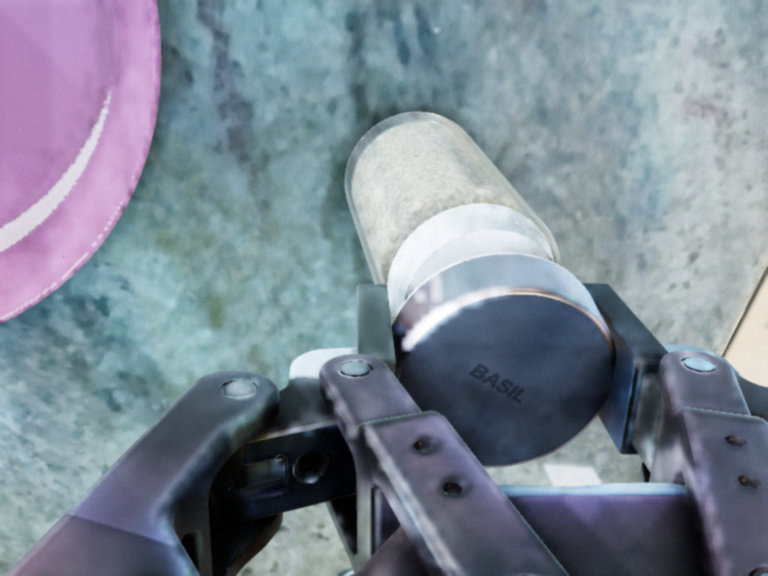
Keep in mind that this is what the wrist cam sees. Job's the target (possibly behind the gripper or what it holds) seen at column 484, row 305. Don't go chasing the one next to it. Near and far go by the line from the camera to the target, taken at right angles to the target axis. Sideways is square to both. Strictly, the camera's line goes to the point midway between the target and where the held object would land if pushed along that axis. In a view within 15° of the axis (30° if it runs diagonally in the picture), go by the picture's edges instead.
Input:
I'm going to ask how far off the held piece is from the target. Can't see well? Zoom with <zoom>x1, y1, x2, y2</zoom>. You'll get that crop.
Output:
<zoom>270, 80, 660, 470</zoom>
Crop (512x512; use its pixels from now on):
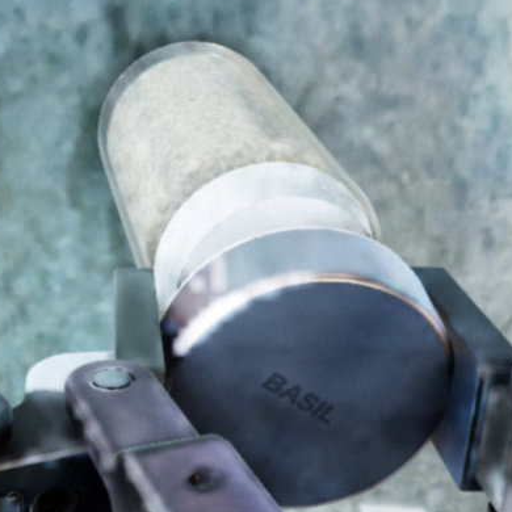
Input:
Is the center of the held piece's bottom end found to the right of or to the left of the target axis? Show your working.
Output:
Leading end at (292, 347), target at (280, 295)
Gap along the axis ≈ 14.6 mm
Pushed straight on, it lands at (268, 300)
Its miss has a component of 13.5 px to the left
Scale that way ≈ 5.83 px/mm
Offset = 13.5 / 5.83 = 2.3 mm
So: Left
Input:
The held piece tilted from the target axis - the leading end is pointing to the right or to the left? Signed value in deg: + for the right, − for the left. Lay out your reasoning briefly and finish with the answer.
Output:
Leading end at (292, 347)
10 mm back along its center line: (306, 385)
If it were straight, that would be at (311, 384)
The difference has a component of 5.0 px to the left
At about 6.65 px/mm, that's 5.0 / 6.65 = 0.8 mm
Its tail end leans asin(0.8 / 10) = 5° that way, so its leading end points to the right
So: 5
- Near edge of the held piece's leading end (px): (235, 240)
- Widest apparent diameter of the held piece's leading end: 281 px
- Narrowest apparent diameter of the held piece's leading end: 223 px
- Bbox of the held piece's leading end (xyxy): [153, 224, 430, 453]
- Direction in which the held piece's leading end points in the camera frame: [-0.09, -0.51, 0.85]
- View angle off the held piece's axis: 38°
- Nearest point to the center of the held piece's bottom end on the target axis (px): (306, 342)
